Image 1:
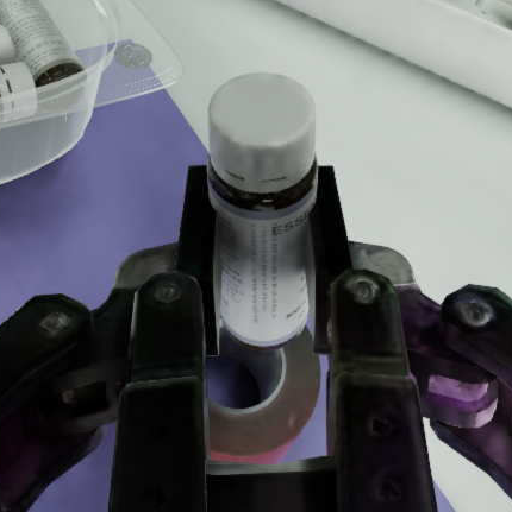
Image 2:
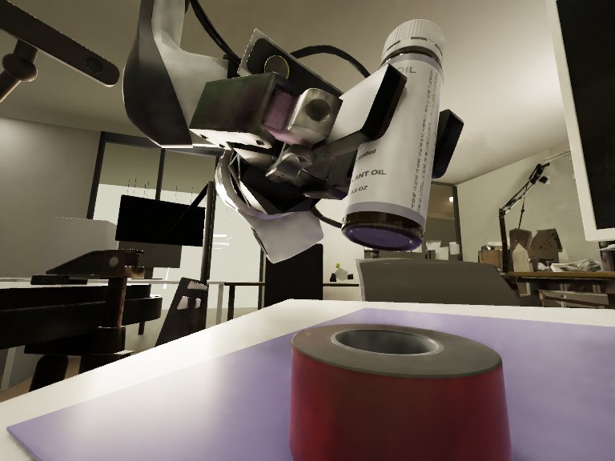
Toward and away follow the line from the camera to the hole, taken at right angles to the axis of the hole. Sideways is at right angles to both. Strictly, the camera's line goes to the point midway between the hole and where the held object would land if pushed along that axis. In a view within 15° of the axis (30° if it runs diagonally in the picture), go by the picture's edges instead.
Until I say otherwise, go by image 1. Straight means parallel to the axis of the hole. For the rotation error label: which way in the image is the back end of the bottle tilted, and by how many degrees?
Left, 13°

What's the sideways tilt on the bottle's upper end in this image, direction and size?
Left, 13°

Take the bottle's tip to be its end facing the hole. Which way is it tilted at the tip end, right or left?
right

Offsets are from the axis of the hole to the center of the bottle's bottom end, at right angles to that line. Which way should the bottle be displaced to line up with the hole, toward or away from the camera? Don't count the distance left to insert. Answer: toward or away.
toward

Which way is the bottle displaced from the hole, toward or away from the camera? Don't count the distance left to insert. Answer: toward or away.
away

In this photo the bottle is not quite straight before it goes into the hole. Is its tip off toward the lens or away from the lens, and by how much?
Away from the lens, 6°
